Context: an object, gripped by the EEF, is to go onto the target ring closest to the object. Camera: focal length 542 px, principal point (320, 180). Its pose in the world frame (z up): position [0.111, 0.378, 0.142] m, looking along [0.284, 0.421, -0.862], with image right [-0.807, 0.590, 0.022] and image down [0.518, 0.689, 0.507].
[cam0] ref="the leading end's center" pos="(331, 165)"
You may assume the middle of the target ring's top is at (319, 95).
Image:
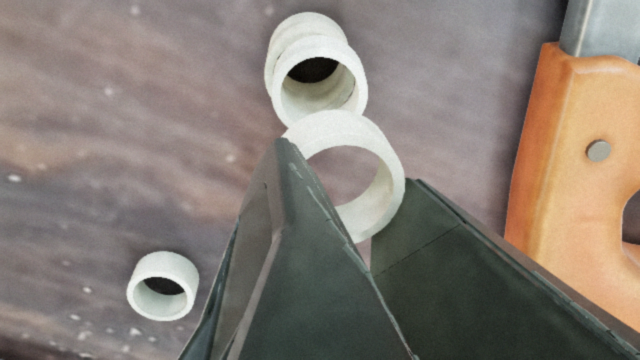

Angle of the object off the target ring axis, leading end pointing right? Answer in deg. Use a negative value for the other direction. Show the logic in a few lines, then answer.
Leading end at (331, 165)
10 mm back along its center line: (341, 194)
If it were straight, that would be at (333, 196)
The difference has a component of 8.2 px right
At about 6.28 px/mm, that's 8.2 / 6.28 = 1.3 mm
Its tail end leans asin(1.3 / 10) = 7° that way, so its leading end points left
So: -7

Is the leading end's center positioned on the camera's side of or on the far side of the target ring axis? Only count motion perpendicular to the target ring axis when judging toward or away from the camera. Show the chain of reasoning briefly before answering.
Leading end at (331, 165), target ring at (319, 95)
Gap along the axis ≈ 28.2 mm
Pushed straight on, it lands at (326, 103)
Its miss has a component of 8.8 px away from the camera
Scale that way ≈ 4.28 px/mm
Offset = 8.8 / 4.28 = 2.1 mm
So: Far side

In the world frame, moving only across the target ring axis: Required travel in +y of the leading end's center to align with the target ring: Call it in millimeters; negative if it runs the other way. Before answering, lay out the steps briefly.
Move right ≈ -1.2 mm, along [-0.85, 0.53, 0.00]
Move away from the camera ≈ -2.1 mm, along [0.53, 0.85, 0.00]
y: -1.2 × 0.53 + -2.1 × 0.85 = -2.4 mm
So: -2.4

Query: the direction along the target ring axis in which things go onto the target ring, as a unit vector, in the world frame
[0.00, 0.00, -1.00]

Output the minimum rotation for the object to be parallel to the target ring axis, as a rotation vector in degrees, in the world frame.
[3, 7, 0]
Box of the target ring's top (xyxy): [271, 47, 368, 139]
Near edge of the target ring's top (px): (316, 47)
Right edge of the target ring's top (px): (368, 91)
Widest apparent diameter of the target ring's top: 97 px
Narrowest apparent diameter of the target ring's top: 91 px
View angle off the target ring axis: 22 degrees
